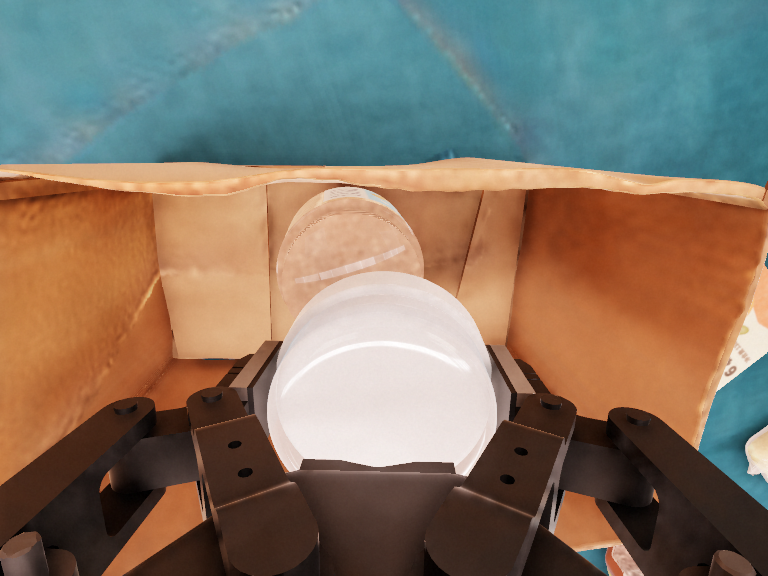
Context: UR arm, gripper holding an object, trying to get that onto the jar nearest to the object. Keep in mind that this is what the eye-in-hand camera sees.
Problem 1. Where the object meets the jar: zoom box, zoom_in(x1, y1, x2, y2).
zoom_in(120, 130, 550, 560)
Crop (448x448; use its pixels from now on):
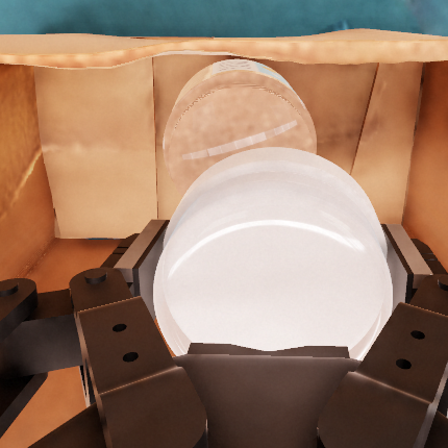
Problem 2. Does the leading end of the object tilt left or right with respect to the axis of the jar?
right
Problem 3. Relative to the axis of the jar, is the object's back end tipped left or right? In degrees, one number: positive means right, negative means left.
-8
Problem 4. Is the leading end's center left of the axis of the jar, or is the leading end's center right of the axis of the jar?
right
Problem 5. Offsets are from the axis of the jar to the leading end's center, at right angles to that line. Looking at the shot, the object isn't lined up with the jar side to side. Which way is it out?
Right
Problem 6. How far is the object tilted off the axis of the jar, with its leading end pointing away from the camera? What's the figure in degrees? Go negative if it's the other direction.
+3
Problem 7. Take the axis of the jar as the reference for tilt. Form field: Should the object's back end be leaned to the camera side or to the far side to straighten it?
The back end should be leaned 3° to the far side.
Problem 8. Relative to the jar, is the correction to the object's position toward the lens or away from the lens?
Toward the lens
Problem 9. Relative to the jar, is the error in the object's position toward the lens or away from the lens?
Away from the lens
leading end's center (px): (275, 245)
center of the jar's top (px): (242, 160)
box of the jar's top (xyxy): [168, 88, 313, 225]
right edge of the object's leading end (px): (379, 234)
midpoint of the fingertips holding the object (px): (274, 247)
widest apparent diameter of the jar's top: 145 px
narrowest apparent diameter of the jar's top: 136 px
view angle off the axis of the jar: 20 degrees
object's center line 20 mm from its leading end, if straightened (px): (282, 280)
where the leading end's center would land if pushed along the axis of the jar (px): (264, 193)
